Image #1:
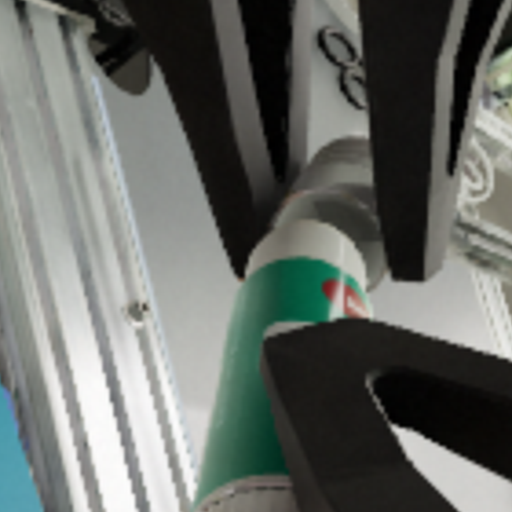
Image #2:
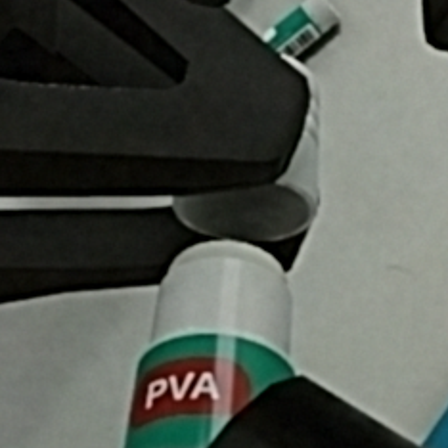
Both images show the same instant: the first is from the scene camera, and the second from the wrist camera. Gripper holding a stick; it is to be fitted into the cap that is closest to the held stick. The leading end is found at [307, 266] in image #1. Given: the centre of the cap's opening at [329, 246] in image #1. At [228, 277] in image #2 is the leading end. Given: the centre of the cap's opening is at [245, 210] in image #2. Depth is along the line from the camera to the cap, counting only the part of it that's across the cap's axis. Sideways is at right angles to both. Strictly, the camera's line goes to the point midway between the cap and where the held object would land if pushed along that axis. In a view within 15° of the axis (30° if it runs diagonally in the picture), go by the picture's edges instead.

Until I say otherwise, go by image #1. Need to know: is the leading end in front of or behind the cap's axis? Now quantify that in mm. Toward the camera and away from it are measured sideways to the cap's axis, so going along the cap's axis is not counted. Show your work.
Image #1: leading end at [307, 266], cap at [329, 246]
Image #2: leading end at [228, 277], cap at [245, 210]
Let g be the gap along the axis, d the offset away from image #1's camera, and s the offset to the right in image #1
s ≈ -1.2 mm
In image #1 it looks 4.2 mm out along the axis: 0.54 g + 0.84 d = 4.2
In image #2 it looks 8.9 mm out along the axis: 0.88 g + 0.23 d - 0.41 s = 8.9
Solving: g = 9.9 mm, d = -1.4 mm
=> In front, 1.4 mm

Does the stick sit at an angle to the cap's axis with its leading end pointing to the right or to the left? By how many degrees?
Left, 12 degrees

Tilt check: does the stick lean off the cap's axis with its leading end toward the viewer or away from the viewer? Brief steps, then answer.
Leading end at [307, 266]
50 mm back along its center line: [286, 470]
If it were straight, that would be at [180, 473]
The difference has a component of 47.2 px toward the viewer
At about 6.27 px/mm, that's 47.2 / 6.27 = 7.5 mm
Its tail end leans asin(7.5 / 50) = 9° that way, so its leading end points away from the viewer
=> Away

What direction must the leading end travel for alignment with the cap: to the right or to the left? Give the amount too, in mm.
Right, 1.2 mm
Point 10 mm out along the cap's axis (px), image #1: [310, 277]
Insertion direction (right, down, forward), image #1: [0.26, -0.61, 0.75]
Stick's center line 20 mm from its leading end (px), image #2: [213, 407]
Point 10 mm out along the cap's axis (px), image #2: [241, 277]
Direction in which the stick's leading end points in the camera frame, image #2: [0.02, -0.74, 0.68]
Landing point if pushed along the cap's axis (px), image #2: [232, 210]
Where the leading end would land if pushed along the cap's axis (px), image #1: [326, 235]
